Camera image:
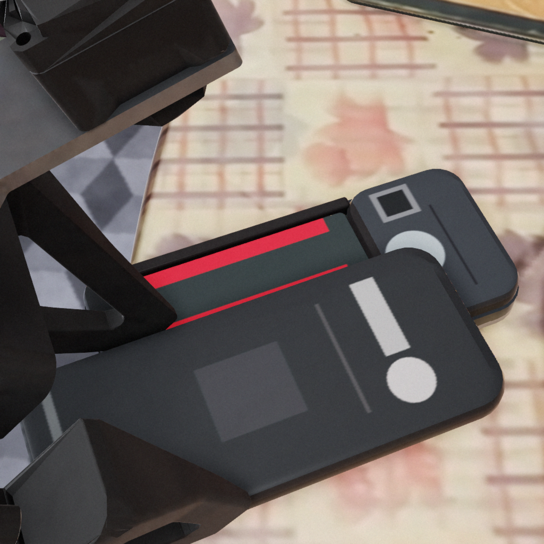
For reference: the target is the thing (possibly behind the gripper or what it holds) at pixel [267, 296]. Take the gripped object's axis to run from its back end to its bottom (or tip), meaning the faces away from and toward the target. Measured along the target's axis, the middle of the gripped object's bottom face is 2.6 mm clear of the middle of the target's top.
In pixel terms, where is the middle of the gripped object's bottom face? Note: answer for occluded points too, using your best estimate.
(262, 397)
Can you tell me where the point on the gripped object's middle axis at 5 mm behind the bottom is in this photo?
(261, 389)
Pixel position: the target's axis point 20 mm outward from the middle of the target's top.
(265, 256)
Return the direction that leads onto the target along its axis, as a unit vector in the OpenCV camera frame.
[0.01, 0.55, 0.84]
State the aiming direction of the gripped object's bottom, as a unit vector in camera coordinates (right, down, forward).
[0.02, 0.54, 0.84]
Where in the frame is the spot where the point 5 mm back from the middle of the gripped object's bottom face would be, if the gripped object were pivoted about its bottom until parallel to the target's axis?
(261, 389)
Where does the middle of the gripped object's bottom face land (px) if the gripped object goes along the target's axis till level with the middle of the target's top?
(262, 402)
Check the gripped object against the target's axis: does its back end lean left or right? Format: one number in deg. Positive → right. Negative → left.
-1
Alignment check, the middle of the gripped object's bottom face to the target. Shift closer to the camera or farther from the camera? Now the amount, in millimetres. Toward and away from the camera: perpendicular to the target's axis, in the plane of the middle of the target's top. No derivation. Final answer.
farther, 32.6 mm
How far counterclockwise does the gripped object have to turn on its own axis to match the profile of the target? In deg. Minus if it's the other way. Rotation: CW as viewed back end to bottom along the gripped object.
0
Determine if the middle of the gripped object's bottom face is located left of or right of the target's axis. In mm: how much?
left, 2.3 mm
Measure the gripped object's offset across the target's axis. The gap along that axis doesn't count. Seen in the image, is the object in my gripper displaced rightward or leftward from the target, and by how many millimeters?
Leftward, 2.3 mm
